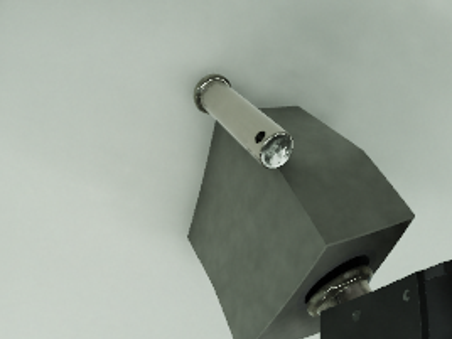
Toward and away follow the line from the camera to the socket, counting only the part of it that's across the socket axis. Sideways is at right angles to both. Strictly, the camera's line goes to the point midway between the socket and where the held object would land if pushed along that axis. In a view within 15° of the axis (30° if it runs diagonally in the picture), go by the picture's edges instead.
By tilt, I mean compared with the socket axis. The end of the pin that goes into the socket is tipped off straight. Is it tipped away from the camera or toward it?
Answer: toward
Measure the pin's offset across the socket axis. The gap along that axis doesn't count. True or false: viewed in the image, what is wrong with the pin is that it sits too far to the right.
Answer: False
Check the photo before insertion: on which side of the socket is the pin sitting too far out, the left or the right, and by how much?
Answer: The left, 1.0 mm
